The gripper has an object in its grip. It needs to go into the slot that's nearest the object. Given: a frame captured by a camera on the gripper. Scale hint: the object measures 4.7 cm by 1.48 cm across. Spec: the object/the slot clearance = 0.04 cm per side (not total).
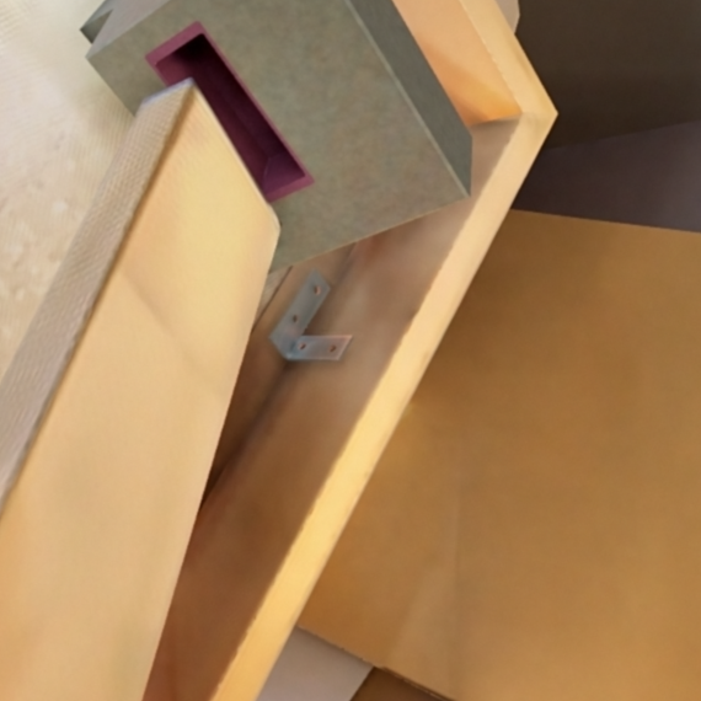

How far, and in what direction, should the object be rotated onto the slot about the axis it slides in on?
6.5 degrees counterclockwise
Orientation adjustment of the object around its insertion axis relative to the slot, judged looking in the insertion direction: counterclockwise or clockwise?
counterclockwise
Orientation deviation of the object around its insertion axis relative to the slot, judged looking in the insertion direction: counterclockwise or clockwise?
clockwise
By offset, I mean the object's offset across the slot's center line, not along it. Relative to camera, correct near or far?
Near
